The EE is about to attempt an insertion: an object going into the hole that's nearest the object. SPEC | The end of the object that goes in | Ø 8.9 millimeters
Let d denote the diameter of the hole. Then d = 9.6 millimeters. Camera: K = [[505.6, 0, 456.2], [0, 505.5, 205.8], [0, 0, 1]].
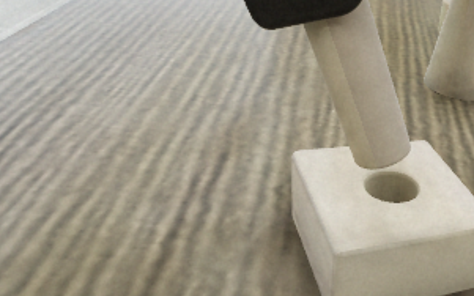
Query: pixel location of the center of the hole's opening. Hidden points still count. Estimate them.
(392, 185)

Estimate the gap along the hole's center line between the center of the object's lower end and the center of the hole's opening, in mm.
11.1

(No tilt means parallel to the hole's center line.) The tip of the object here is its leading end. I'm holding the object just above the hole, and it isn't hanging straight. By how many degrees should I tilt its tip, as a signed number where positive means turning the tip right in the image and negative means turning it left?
-22°

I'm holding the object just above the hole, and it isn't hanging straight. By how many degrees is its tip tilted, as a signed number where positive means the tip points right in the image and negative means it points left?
22°

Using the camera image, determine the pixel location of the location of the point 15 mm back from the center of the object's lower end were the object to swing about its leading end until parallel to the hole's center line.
(394, 59)

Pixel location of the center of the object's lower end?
(383, 155)

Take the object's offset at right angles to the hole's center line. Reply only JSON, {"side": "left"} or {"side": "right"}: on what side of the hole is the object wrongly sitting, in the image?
{"side": "left"}

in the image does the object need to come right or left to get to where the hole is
right

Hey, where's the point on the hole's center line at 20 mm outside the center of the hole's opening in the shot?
(405, 79)

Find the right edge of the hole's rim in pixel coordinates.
(419, 188)

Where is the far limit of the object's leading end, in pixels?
(385, 142)

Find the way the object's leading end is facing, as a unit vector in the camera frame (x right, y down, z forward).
[0.20, 0.80, 0.56]

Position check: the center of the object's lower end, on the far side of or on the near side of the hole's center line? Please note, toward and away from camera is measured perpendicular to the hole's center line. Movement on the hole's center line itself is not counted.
near side

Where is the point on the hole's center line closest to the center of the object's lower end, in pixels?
(399, 129)

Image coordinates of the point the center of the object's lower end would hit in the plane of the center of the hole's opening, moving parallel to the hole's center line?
(377, 214)
